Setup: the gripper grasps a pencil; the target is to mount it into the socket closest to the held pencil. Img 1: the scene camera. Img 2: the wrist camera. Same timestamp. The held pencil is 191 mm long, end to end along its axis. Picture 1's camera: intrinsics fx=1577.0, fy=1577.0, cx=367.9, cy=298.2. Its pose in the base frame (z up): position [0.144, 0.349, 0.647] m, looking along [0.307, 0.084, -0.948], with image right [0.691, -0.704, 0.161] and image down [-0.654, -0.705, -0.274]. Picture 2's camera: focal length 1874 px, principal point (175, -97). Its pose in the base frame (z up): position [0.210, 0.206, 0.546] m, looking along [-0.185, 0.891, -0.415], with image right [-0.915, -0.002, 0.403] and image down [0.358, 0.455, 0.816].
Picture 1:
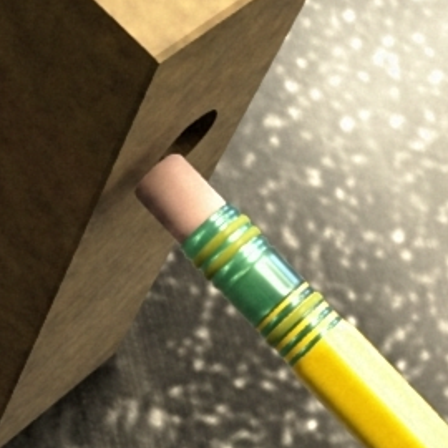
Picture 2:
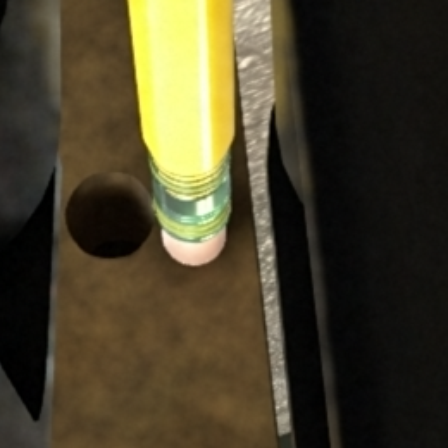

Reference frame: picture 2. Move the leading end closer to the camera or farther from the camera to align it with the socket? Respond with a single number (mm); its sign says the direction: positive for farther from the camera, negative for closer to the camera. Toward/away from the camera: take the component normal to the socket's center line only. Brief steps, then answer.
Picture 2: leading end at (194, 237), socket at (110, 214)
Picture 1: leading end at (154, 171), socket at (187, 141)
Let g be the gap along the axis, d the offset away from picture 2's camera, and s the offset to the right in picture 2
s ≈ 8.1 mm
In picture 2 it looks -3.6 mm out along the axis: 0.3 g + 0.95 d - 0.07 s = -3.6
In picture 1 it looks -0.3 mm out along the axis: 0.97 g + 0.18 d - 0.13 s = -0.3
Solving: g = 1.5 mm, d = -3.7 mm
Final answer: 3.7
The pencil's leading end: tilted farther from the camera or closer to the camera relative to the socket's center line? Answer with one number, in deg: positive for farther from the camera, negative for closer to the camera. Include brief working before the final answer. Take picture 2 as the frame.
If it were straight, the pencil would be seen about 16° from end-on
It's seen about 21° from end-on
Its rear end leans 21 - 16 = 5° farther from the camera, so its leading end points closer to the camera
Final answer: -5
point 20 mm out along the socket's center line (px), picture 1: (322, 272)
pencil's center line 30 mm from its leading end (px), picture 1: (359, 388)
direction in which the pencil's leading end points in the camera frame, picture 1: [-0.69, -0.73, 0.01]
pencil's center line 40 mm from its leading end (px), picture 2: (183, 55)
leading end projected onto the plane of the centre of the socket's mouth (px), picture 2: (194, 241)
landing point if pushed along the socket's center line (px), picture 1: (143, 161)
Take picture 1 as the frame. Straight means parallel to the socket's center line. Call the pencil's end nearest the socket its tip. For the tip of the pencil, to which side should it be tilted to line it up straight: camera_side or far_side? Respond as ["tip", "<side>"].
["tip", "far_side"]
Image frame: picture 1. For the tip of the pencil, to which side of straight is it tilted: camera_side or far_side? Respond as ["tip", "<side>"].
["tip", "camera_side"]
